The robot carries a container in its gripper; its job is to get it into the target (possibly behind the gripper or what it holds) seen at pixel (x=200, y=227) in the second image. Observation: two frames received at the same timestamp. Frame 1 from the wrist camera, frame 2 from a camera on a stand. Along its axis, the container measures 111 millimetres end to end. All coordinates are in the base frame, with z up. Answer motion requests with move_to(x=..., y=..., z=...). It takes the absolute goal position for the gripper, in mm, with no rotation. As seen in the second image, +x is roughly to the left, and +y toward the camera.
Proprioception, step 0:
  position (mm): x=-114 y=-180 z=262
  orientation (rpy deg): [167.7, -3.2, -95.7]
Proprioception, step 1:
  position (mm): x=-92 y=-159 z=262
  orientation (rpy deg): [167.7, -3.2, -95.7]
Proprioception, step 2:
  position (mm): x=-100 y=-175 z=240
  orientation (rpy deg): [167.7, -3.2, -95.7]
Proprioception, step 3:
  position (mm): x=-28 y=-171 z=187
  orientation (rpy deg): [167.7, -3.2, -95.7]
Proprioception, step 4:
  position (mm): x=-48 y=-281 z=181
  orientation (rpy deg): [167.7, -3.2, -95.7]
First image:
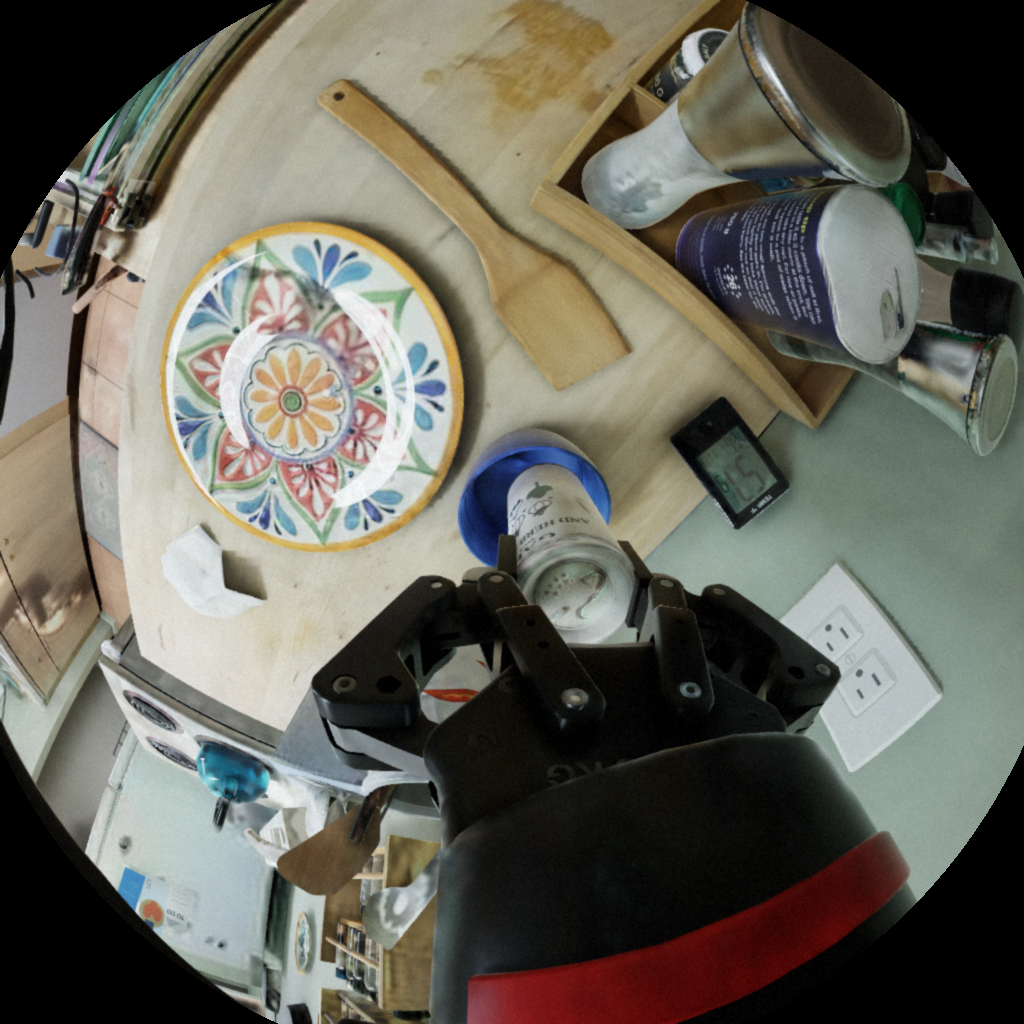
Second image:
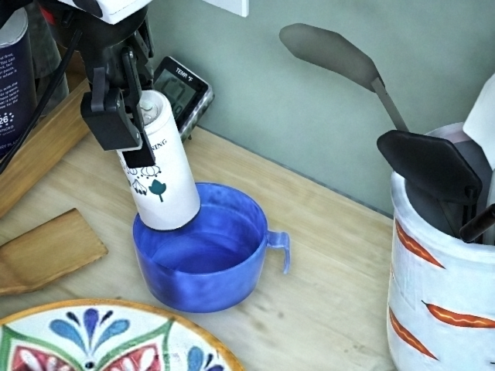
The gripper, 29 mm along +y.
move_to(x=-48, y=-252, z=181)
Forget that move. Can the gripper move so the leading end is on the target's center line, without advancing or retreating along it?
move_to(x=-71, y=-276, z=181)
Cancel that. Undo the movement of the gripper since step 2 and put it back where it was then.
move_to(x=-100, y=-175, z=240)
